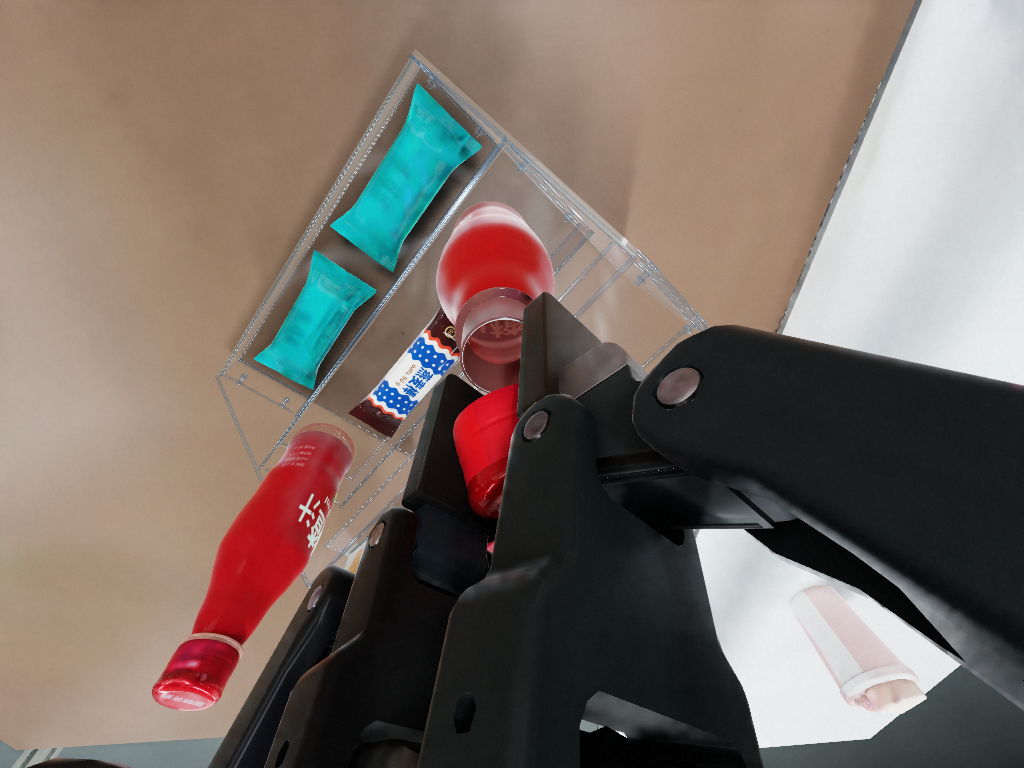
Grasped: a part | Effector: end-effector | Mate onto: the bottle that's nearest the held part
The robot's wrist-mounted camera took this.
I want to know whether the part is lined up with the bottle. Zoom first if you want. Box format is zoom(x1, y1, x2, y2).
zoom(380, 230, 650, 500)
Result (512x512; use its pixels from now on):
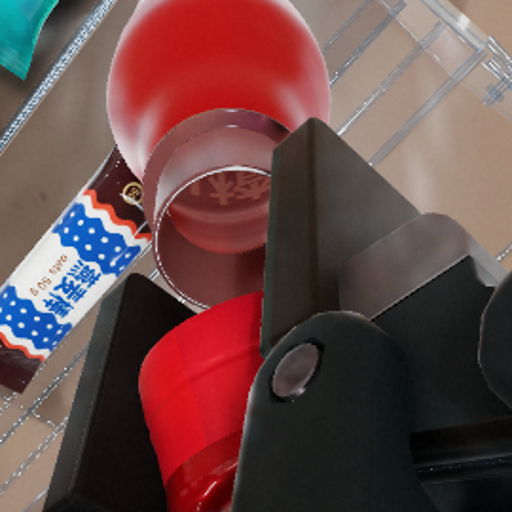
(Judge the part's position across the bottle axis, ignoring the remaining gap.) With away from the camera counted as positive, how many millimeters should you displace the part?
-4 mm
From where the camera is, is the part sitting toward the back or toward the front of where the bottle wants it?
back
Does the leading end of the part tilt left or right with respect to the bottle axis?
left
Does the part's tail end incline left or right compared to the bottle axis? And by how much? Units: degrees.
9.9° right
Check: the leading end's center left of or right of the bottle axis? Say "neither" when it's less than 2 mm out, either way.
neither
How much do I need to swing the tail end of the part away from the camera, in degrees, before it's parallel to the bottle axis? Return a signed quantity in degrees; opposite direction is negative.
-29.0
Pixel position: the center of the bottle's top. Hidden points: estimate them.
(235, 244)
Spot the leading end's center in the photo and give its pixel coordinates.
(253, 352)
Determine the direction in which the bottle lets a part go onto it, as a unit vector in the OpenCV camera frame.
[-0.07, -0.50, 0.87]
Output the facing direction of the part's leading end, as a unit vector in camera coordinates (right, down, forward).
[-0.28, -0.82, 0.50]
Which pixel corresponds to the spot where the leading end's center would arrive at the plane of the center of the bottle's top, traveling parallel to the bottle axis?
(242, 268)
